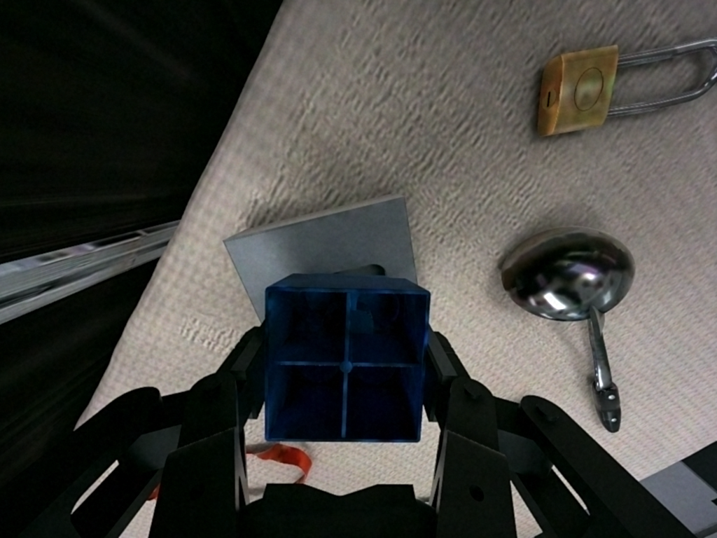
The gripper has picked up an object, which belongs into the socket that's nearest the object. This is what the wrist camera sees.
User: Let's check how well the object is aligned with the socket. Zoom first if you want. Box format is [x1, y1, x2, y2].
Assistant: [160, 210, 460, 510]
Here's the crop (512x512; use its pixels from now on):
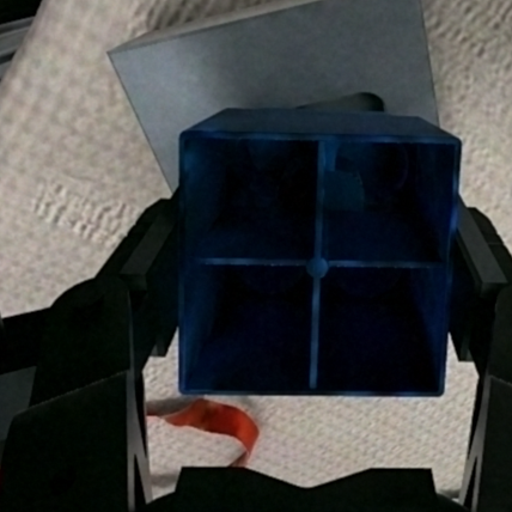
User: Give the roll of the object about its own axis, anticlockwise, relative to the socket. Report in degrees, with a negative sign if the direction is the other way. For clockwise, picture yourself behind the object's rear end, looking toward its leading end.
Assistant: -16
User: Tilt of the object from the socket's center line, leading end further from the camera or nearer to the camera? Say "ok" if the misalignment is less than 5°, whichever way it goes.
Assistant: Further
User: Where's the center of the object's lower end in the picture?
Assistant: x=321, y=190
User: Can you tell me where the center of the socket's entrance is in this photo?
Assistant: x=322, y=175
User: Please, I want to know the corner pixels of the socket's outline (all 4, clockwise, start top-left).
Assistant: x=222, y=123, x=382, y=87, x=409, y=222, x=270, y=251
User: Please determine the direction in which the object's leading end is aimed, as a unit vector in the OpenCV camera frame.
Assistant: [-0.03, -0.09, 1.00]
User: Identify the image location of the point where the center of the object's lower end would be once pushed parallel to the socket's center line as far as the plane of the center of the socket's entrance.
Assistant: x=321, y=176
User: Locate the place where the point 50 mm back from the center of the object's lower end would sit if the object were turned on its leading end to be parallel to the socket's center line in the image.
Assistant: x=318, y=305
